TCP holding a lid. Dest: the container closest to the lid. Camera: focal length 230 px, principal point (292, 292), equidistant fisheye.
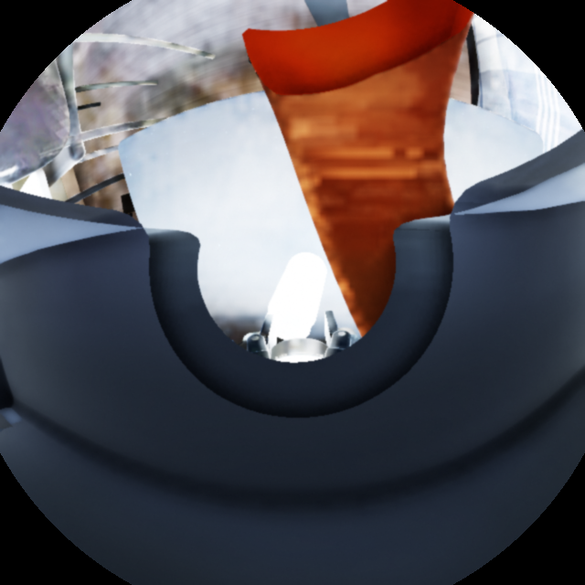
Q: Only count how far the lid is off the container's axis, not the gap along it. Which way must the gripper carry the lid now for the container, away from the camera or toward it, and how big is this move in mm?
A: Away from the camera, 5.6 mm.
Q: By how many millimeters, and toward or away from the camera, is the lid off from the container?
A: 5.6 mm toward the camera.
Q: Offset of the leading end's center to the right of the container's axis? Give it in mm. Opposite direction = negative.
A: +16.4
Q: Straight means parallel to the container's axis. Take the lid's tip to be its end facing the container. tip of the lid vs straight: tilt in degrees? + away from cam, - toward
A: -2°
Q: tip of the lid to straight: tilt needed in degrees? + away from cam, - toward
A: +2°
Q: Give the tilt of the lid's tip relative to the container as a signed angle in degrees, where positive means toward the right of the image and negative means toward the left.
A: -15°
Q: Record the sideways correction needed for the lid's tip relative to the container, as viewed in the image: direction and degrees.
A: Right, 15°
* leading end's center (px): (300, 354)
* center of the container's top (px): (287, 326)
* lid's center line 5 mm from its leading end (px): (300, 360)
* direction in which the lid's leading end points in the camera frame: [0.01, -0.71, 0.70]
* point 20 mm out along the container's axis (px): (280, 345)
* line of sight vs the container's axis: 51°
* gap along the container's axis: 25.7 mm
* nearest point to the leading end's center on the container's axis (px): (278, 351)
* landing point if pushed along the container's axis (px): (307, 328)
